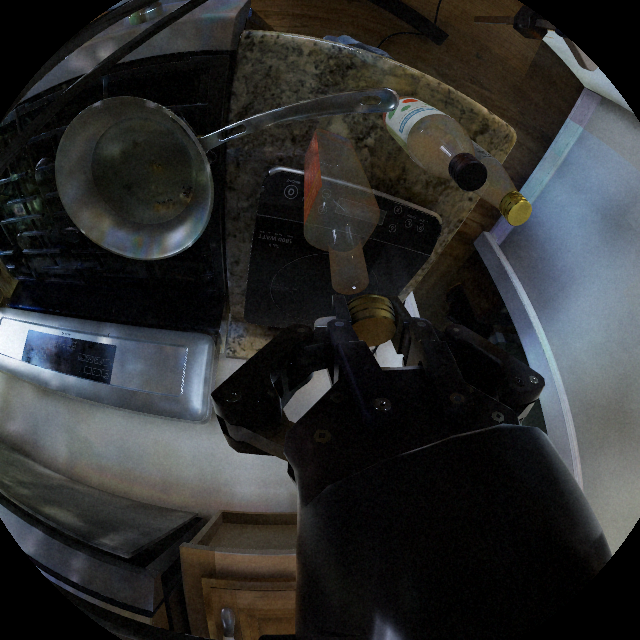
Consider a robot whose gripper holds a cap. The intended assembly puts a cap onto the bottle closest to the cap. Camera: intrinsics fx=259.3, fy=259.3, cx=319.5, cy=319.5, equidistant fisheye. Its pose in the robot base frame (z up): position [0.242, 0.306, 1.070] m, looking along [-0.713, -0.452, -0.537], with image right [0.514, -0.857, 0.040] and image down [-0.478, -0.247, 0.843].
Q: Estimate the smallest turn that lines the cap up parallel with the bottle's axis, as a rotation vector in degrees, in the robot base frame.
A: [4, -4, 0]
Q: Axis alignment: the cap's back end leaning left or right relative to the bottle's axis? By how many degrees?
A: Left, 0.3 degrees
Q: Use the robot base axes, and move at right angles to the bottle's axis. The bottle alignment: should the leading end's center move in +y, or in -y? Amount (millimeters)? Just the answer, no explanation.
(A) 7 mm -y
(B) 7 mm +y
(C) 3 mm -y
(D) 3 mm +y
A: B
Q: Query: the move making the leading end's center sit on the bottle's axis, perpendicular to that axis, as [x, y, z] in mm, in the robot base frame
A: [-3.9, 7.5, 0.0]
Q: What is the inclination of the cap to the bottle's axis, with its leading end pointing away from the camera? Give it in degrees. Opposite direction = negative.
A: 5.9
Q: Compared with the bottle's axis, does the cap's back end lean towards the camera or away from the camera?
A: Towards
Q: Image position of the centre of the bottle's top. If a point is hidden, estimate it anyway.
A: (350, 283)
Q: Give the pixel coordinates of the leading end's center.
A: (367, 311)
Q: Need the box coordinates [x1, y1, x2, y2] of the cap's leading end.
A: [343, 293, 392, 326]
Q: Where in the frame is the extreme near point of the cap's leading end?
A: (365, 294)
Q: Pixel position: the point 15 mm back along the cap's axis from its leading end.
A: (371, 331)
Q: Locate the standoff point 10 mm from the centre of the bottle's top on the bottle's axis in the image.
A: (352, 294)
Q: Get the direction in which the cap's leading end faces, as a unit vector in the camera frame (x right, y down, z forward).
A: [-0.01, -0.79, 0.62]
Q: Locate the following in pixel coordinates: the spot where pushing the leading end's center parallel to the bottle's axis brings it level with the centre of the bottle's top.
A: (362, 283)
